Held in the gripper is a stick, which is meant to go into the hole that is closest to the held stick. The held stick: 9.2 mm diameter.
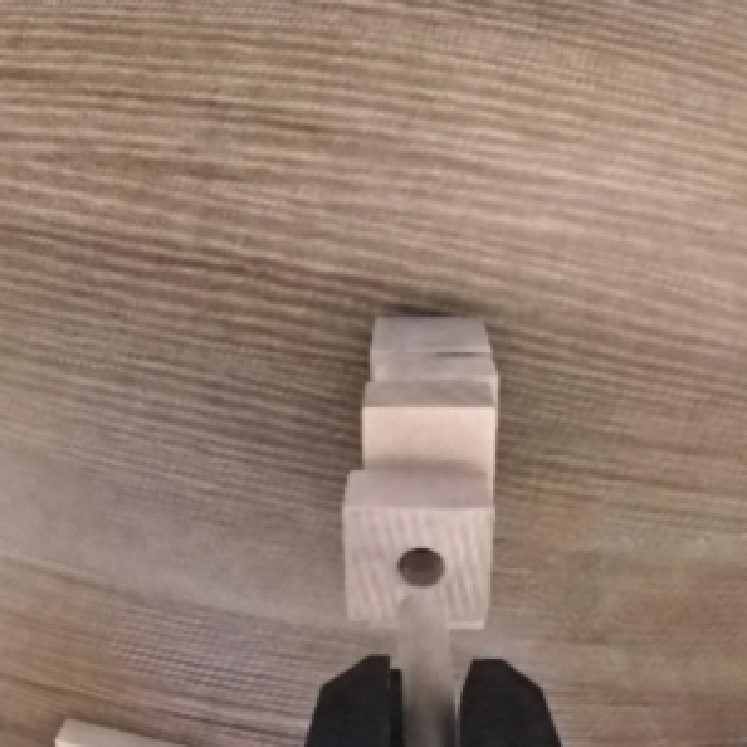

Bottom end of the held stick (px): (422, 608)
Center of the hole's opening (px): (421, 568)
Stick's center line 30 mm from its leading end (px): (428, 730)
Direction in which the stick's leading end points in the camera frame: [0.00, -0.37, 0.93]
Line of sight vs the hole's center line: 35°
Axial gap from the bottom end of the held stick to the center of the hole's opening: 13.1 mm
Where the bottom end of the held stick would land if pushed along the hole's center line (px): (422, 569)
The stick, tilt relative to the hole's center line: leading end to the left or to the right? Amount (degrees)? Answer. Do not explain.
Left, 1°
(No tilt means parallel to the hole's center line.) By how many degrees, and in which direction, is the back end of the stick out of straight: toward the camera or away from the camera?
5°, away from the camera
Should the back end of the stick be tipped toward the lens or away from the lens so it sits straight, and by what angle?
Toward the lens, 5°
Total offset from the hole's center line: 0.3 mm
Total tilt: 5°
